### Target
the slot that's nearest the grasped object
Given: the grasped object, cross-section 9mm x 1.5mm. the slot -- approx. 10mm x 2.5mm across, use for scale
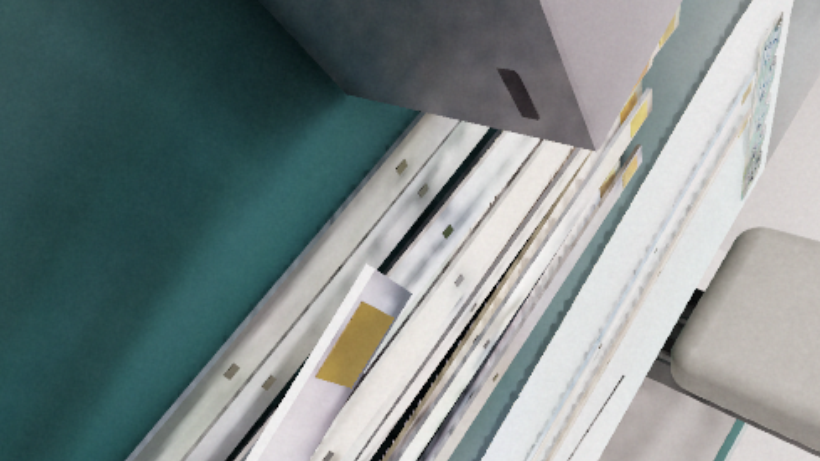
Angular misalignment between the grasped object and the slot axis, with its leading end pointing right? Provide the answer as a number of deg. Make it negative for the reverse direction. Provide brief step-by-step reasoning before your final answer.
Leading end at (390, 279)
10 mm back along its center line: (343, 356)
If it were straight, that would be at (346, 358)
The difference has a component of 4.2 px left
At about 9.1 px/mm, that's 4.2 / 9.1 = 0.5 mm
Its back end leans asin(0.5 / 10) = 3° that way, so its leading end points right
So: 3

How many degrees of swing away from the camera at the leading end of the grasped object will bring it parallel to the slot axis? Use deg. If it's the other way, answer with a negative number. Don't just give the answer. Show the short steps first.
Leading end at (390, 279)
10 mm back along its center line: (343, 356)
If it were straight, that would be at (346, 358)
The difference has a component of 0.3 px farther from the camera
At about 1.01 px/mm, that's 0.3 / 1.01 = 0.3 mm
Its back end leans asin(0.3 / 10) = 2° that way, so its leading end points closer to the camera
So: 2

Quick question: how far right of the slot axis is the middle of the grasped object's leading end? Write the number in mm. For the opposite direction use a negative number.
-2.6

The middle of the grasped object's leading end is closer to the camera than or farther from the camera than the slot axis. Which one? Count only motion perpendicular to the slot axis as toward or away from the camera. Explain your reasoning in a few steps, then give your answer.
Leading end at (390, 279), slot at (519, 95)
Gap along the axis ≈ 25.4 mm
Pushed straight in, it lands at (502, 78)
Its miss has a component of 8.1 px closer to the camera
Scale that way ≈ 4.12 px/mm
Offset = 8.1 / 4.12 = 2.0 mm
So: Closer

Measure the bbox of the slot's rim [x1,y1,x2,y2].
[495, 67, 541, 121]

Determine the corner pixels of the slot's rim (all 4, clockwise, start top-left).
(495, 67), (517, 70), (541, 121), (522, 117)

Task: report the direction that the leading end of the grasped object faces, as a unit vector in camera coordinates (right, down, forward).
[0.52, -0.85, -0.03]

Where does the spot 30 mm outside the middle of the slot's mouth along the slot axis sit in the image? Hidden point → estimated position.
(391, 326)
